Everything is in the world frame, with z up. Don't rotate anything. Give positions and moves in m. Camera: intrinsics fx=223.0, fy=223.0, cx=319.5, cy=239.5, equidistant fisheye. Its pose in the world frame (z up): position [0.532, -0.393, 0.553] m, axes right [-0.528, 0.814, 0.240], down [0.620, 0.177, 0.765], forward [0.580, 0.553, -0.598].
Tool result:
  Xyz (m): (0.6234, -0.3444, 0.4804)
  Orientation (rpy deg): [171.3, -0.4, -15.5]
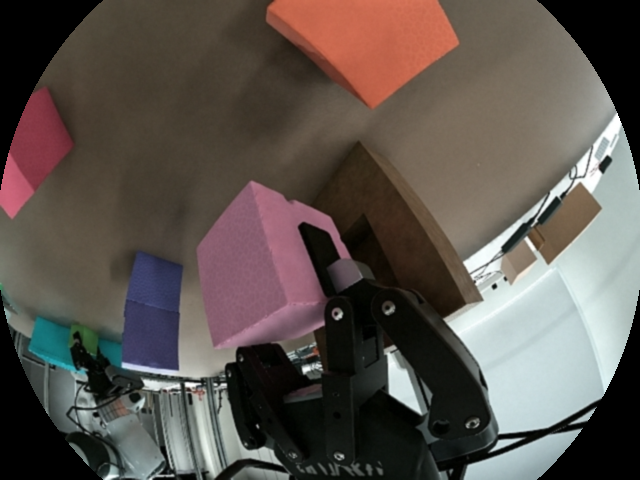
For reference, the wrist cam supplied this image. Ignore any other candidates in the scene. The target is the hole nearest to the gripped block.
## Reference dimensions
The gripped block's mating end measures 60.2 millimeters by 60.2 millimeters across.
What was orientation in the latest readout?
[171.3, -0.4, -15.5]
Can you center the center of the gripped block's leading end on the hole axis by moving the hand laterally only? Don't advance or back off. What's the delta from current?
(-0.0122, 0.0000, 0.0031)
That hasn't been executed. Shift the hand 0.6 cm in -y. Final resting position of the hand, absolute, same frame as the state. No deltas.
(0.6234, -0.3504, 0.4804)
